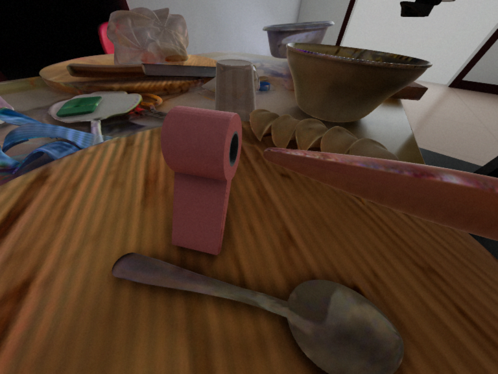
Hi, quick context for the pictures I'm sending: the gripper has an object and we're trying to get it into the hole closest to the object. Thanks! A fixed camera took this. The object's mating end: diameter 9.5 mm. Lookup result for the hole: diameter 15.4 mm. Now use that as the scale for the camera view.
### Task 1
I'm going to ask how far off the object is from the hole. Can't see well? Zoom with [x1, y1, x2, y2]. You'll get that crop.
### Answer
[190, 60, 350, 220]
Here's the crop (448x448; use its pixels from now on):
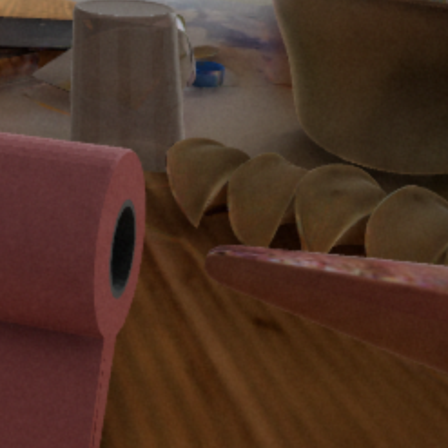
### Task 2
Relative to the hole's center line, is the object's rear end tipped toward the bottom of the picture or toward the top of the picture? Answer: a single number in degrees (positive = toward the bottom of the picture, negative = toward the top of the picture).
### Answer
5
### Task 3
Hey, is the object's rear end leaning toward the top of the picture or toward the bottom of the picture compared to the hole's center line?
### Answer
down
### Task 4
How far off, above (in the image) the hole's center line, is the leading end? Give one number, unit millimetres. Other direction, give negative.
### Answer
0.6
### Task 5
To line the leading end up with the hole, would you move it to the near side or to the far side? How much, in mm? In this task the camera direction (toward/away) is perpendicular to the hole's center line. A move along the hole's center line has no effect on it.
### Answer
far side, 0.3 mm
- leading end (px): (206, 260)
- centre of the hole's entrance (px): (123, 250)
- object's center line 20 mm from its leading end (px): (318, 287)
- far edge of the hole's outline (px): (133, 251)
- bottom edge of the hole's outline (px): (118, 292)
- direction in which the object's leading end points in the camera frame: [-0.96, -0.26, 0.10]
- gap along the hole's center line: 15.1 mm
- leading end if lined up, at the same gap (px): (205, 263)
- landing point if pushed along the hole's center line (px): (123, 247)
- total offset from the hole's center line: 0.6 mm
